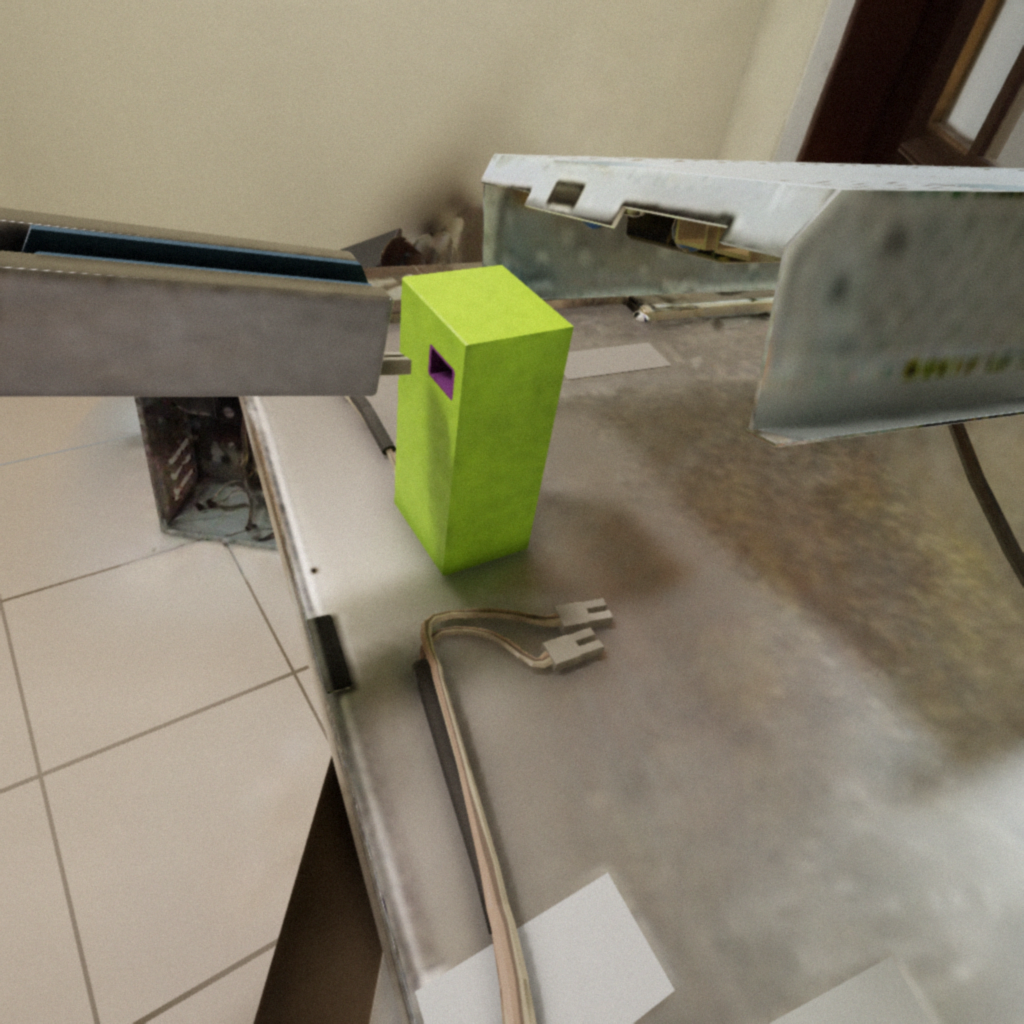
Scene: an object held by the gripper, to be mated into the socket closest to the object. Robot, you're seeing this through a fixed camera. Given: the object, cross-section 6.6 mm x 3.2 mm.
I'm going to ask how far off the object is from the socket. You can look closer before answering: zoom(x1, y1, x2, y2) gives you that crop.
zoom(350, 280, 490, 420)
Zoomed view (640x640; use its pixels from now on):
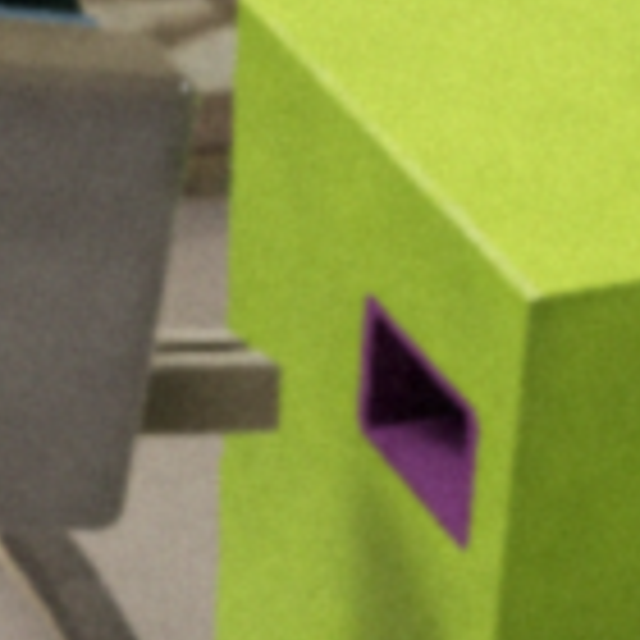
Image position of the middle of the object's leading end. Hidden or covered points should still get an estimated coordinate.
(254, 380)
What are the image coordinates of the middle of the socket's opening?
(416, 421)
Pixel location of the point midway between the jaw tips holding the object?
(44, 193)
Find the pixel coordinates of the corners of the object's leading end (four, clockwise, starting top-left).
(231, 328), (281, 362), (278, 434), (228, 398)
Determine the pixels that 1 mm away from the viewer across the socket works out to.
9.1
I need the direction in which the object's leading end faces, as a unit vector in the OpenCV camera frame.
[0.87, -0.12, 0.47]
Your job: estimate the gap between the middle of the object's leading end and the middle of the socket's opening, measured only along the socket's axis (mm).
6.6 mm
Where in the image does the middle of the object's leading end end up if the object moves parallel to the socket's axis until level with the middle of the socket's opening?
(387, 356)
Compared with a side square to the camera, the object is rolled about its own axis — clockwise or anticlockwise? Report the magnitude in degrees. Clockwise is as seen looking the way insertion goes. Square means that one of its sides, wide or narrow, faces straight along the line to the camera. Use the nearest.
Clockwise, 15°
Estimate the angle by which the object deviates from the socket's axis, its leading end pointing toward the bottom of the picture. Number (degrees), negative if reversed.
8
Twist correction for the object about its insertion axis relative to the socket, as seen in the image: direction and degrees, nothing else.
clockwise 16°
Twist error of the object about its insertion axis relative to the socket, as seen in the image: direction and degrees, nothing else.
counterclockwise 16°
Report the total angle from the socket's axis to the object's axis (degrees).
8°
